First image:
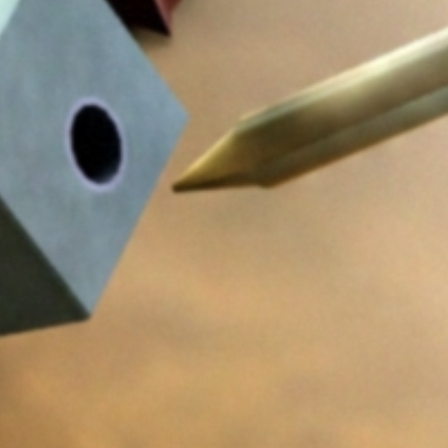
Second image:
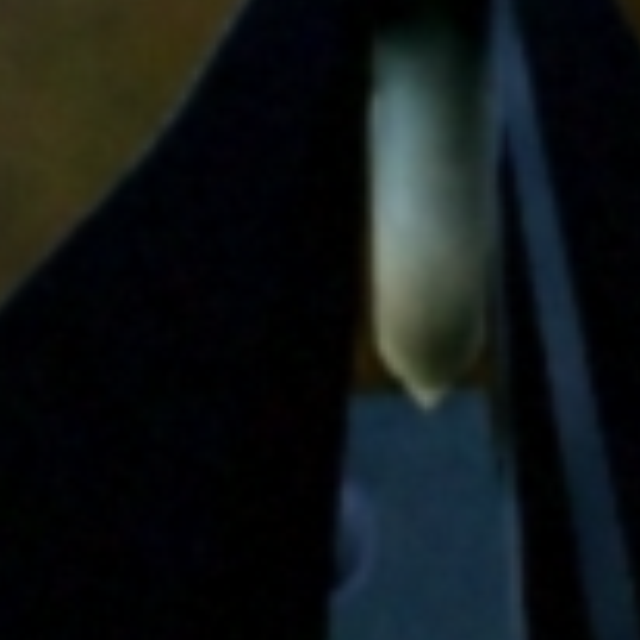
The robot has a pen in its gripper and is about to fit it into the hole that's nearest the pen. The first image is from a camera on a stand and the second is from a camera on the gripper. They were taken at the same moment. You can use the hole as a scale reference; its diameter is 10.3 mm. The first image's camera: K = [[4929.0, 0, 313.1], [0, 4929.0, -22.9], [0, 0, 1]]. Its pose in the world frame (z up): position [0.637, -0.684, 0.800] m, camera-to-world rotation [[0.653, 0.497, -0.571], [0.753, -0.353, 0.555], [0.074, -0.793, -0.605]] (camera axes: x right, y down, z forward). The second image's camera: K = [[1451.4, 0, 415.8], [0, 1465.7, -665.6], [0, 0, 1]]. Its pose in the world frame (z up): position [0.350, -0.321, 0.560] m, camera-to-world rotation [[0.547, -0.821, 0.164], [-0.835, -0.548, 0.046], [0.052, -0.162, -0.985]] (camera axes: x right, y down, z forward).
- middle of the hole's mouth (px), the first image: (96, 144)
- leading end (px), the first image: (174, 188)
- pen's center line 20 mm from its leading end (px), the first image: (303, 133)
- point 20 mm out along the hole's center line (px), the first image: (221, 117)
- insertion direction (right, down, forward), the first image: [-0.80, 0.18, 0.57]
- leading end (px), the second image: (428, 402)
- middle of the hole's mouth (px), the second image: (312, 532)
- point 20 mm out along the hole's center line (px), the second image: (339, 401)
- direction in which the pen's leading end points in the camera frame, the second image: [0.00, 0.86, 0.51]
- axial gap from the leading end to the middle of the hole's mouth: 15 mm
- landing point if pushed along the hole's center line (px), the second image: (404, 499)
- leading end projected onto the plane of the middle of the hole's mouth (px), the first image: (79, 207)
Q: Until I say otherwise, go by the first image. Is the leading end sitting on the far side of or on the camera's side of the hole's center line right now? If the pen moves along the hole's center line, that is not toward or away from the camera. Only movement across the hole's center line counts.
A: camera's side
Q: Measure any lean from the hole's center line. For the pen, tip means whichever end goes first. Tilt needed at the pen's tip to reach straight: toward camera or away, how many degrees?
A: Away, 4.2°
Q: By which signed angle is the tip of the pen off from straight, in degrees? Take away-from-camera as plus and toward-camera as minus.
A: -4.2°
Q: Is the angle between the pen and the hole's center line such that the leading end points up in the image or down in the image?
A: down
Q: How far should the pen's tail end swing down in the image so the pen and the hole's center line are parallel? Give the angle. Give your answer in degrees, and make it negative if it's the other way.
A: 9.8
